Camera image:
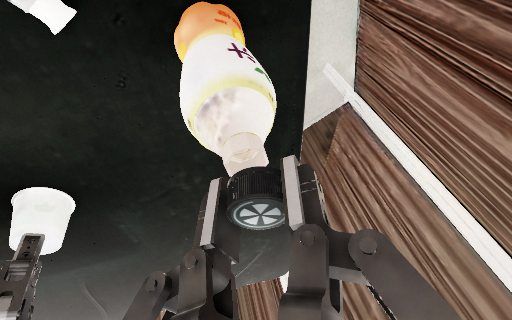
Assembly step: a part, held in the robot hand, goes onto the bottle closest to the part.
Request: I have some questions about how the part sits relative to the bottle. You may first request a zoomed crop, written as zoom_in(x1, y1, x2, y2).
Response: zoom_in(200, 90, 340, 230)
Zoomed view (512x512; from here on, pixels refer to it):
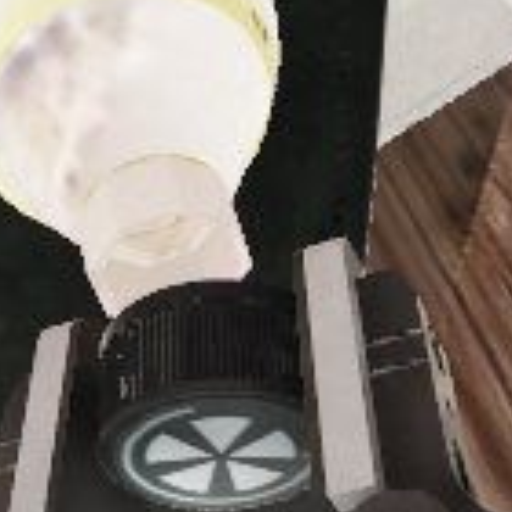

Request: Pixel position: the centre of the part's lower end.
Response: x=217, y=352

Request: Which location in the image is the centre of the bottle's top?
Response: x=171, y=270

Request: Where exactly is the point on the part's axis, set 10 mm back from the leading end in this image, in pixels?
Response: x=219, y=415

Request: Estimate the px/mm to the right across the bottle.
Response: 6.5

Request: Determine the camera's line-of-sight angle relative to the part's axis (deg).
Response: 54.5

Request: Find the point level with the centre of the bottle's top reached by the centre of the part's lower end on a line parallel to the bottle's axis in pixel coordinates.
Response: x=182, y=246

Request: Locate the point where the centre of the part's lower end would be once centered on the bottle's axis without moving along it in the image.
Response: x=204, y=376

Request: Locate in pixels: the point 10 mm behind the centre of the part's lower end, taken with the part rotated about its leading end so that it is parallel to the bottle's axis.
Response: x=236, y=411

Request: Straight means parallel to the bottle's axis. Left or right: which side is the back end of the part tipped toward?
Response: Left

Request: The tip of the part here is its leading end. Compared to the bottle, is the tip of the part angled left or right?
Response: Right.

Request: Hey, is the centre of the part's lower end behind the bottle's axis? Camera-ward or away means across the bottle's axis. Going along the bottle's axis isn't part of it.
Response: no
